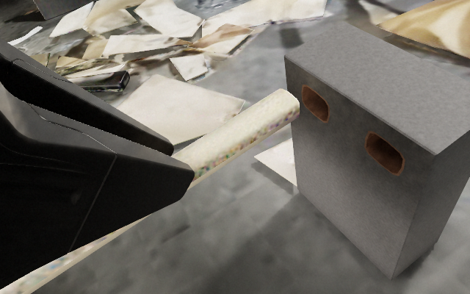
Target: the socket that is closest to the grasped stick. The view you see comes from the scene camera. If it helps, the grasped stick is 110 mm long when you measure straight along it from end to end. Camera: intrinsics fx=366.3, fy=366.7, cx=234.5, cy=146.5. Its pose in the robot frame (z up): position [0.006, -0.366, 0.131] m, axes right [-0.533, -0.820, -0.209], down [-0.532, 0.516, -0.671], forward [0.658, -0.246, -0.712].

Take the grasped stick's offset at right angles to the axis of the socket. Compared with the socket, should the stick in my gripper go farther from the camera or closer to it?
It should go farther from the camera.
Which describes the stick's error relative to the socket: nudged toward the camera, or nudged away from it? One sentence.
It's nudged toward the camera.
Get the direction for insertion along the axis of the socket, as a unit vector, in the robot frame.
[0.00, -1.00, 0.00]
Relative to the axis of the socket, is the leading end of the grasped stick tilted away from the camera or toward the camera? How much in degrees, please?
0 degrees
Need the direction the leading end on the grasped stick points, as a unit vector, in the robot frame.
[0.01, -1.00, 0.01]
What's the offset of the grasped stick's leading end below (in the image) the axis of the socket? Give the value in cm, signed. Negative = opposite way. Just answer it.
-0.54
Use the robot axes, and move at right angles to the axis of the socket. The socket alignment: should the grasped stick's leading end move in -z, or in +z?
-z
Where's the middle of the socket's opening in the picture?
[315, 103]
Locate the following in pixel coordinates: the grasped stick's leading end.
[292, 100]
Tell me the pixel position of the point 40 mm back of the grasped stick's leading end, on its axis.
[197, 161]
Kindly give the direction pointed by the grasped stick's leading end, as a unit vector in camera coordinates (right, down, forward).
[0.81, -0.53, 0.25]
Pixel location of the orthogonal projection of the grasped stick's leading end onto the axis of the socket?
[295, 116]
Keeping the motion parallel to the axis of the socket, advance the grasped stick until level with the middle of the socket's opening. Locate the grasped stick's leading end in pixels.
[312, 88]
